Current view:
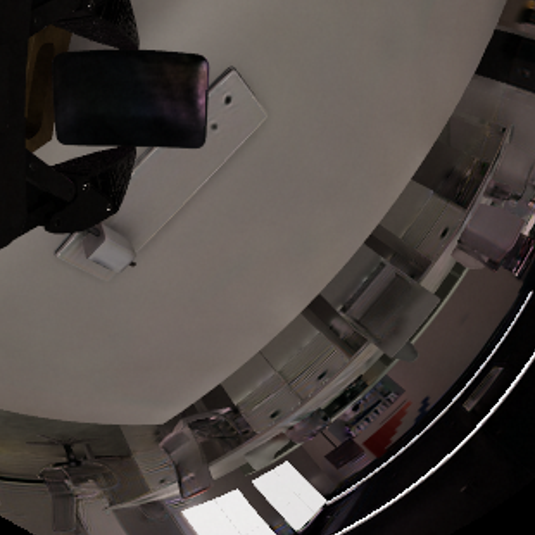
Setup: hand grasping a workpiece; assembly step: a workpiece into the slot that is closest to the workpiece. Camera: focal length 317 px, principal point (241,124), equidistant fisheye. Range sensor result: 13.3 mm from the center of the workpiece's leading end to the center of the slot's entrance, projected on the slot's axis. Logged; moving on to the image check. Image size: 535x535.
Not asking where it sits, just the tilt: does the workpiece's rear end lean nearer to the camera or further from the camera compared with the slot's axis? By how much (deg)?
1° nearer
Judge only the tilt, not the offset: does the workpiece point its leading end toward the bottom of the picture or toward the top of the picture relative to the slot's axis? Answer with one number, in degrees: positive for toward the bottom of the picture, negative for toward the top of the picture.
14
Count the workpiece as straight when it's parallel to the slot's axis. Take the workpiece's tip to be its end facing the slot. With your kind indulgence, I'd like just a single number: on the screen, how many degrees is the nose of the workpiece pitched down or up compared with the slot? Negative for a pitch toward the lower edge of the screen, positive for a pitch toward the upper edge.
-14°
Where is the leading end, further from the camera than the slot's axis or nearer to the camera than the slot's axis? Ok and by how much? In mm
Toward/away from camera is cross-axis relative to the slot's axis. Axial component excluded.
Can't tell exactly from this view: probably between 9.0 mm nearer and 3.0 mm further. I'd look again from closer, or from another side.
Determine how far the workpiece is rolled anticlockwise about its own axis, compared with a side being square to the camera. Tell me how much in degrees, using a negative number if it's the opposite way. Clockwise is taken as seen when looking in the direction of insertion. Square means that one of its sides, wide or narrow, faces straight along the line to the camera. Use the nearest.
10
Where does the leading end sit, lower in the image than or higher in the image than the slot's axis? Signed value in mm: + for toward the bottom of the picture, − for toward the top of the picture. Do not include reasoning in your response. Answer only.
0.8
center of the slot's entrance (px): (38,91)
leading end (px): (54,97)
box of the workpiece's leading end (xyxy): [49, 56, 60, 136]
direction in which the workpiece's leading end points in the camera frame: [-0.99, -0.03, -0.17]
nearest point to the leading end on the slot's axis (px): (54,96)
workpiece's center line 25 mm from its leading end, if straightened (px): (86,107)
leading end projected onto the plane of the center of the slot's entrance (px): (38,92)
